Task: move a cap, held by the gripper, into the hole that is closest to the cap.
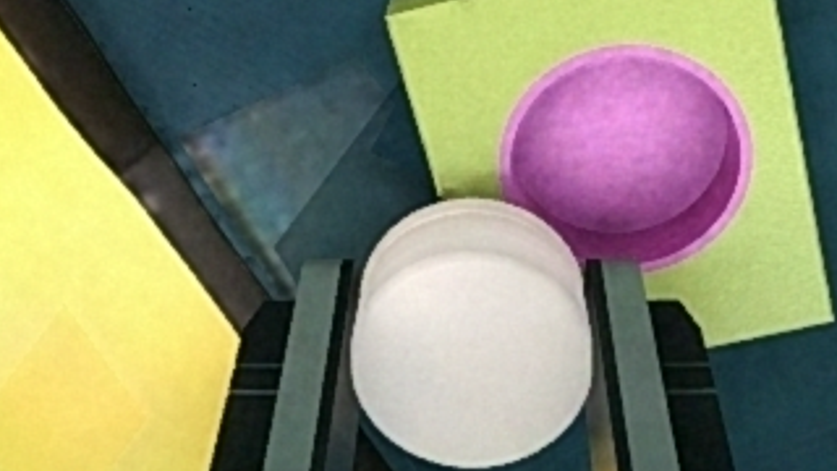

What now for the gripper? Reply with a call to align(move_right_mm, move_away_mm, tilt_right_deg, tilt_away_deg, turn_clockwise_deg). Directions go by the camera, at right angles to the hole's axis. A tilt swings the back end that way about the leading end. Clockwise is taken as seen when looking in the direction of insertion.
align(24.4, -12.2, -1, 3, 0)
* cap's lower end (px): [472, 300]
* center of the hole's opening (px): [625, 163]
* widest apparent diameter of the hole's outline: 231 px
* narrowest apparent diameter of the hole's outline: 207 px
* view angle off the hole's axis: 26°
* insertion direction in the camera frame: [0.02, -0.32, 0.95]
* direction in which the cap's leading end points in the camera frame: [0.01, -0.28, 0.96]
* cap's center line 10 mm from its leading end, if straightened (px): [471, 341]
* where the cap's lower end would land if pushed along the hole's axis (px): [473, 251]
